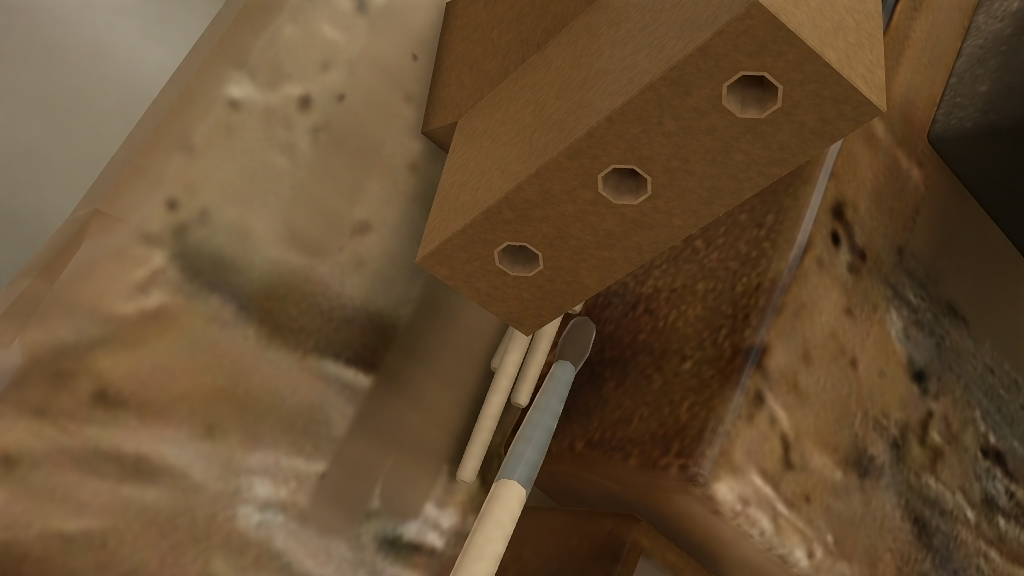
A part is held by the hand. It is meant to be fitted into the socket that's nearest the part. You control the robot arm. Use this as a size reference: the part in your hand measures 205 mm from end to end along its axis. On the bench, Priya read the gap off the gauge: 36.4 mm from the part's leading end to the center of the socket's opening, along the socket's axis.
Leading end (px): x=587, y=316
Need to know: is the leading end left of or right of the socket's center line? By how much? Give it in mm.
3.0 mm left
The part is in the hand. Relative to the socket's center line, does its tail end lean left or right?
Left
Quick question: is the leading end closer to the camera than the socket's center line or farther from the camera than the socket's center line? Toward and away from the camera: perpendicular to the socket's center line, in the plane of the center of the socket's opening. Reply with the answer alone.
Farther
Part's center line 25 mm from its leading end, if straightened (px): x=570, y=418
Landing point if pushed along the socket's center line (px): x=609, y=191
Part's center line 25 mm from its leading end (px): x=554, y=391
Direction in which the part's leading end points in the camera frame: [0.29, -0.53, 0.79]
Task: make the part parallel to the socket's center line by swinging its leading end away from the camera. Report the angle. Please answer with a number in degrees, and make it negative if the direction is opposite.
-14
